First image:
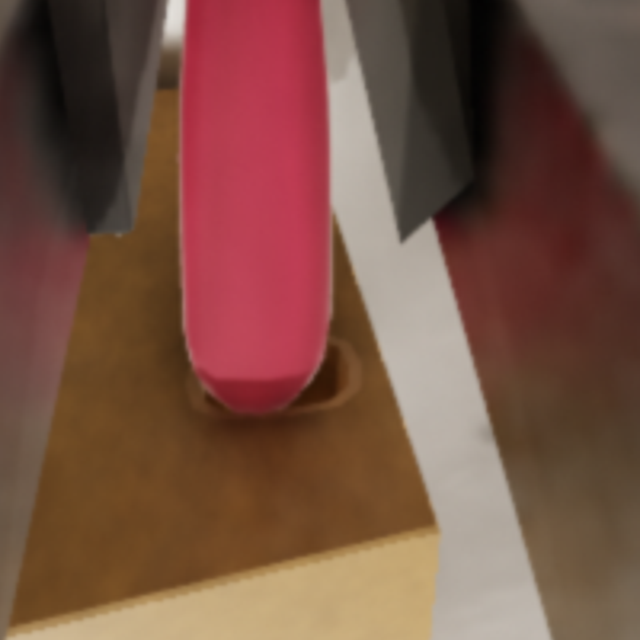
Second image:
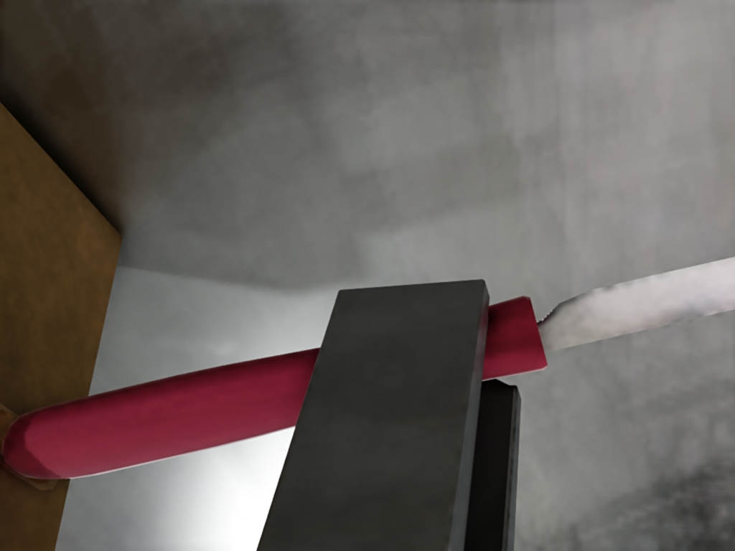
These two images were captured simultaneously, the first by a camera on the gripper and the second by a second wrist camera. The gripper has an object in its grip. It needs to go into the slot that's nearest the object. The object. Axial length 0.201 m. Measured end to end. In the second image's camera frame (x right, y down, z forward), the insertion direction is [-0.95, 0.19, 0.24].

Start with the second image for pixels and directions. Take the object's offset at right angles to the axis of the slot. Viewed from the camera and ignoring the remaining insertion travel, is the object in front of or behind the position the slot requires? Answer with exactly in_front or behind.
in_front
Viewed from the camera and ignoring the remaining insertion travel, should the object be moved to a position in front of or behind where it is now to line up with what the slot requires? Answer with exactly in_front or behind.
behind
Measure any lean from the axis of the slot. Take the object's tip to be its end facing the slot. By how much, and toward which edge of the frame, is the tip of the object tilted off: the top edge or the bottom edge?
3° toward the bottom edge
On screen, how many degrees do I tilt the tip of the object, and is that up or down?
3°, up
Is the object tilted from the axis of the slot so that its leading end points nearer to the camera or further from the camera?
nearer
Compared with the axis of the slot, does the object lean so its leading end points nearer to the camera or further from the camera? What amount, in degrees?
nearer, 3 degrees
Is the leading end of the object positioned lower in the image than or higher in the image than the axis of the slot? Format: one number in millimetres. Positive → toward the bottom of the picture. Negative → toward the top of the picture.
1.4
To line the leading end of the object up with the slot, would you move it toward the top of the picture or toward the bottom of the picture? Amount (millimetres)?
up, 1.4 mm
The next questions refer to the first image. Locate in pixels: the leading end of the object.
[258, 397]
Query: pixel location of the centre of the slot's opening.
[274, 373]
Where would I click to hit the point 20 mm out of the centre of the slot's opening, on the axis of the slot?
[274, 267]
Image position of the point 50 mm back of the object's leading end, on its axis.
[256, 77]
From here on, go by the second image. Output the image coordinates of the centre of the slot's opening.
[20, 447]
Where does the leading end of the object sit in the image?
[10, 456]
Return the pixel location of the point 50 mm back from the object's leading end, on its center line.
[257, 399]
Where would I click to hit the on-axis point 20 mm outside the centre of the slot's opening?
[110, 432]
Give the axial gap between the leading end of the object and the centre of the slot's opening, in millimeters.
1.0 mm
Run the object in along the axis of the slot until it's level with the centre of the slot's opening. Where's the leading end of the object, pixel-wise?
[6, 457]
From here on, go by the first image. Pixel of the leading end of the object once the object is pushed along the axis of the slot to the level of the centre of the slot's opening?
[258, 402]
